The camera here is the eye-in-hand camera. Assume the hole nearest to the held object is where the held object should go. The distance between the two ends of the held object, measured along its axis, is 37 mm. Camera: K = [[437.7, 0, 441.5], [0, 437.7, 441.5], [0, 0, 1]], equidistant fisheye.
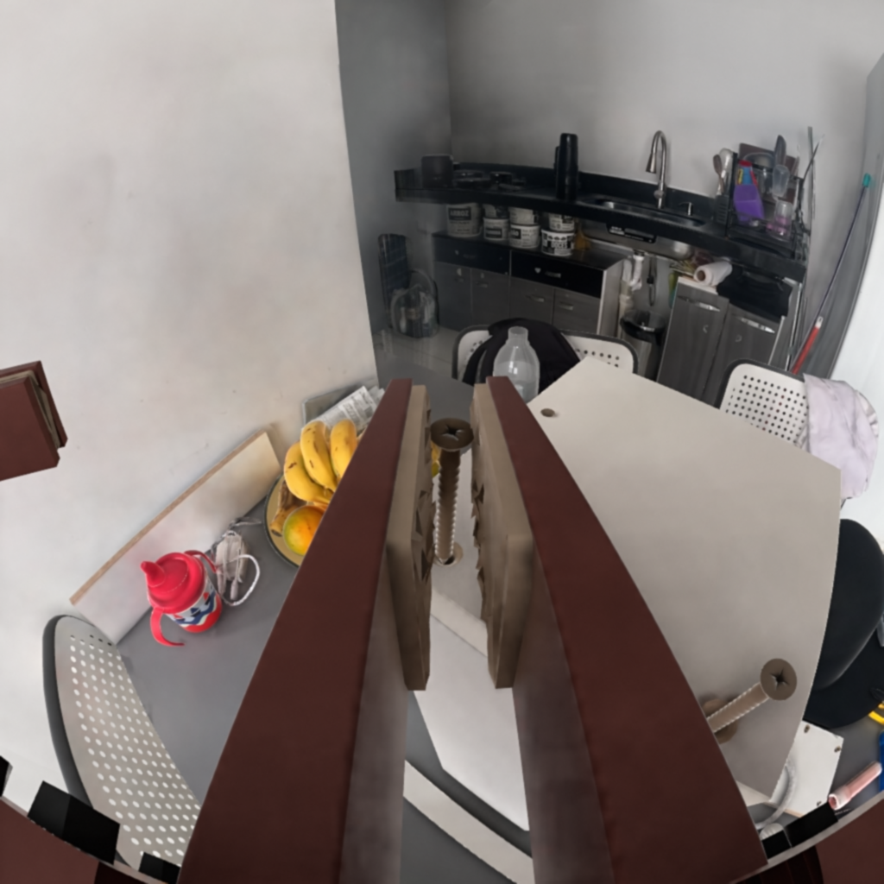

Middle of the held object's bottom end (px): [443, 565]
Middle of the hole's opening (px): [446, 553]
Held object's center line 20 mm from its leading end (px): [447, 503]
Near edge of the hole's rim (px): [447, 565]
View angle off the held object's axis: 34°
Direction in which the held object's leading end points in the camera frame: [-0.04, 0.77, 0.64]
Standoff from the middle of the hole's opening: 2.8 mm
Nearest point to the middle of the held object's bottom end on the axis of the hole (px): [445, 546]
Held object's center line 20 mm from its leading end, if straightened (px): [437, 502]
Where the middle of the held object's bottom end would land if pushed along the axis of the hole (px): [443, 572]
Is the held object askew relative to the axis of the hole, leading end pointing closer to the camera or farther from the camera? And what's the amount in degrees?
1° farther
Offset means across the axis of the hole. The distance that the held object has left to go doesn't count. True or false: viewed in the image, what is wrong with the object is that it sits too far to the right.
False
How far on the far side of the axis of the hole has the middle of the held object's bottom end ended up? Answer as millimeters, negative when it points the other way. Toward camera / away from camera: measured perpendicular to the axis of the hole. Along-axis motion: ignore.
-5.1
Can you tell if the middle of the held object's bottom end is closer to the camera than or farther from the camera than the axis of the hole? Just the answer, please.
Closer
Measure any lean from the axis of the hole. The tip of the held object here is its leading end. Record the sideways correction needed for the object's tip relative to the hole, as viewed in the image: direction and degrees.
Right, 5°
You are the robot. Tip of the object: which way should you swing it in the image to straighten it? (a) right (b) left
a
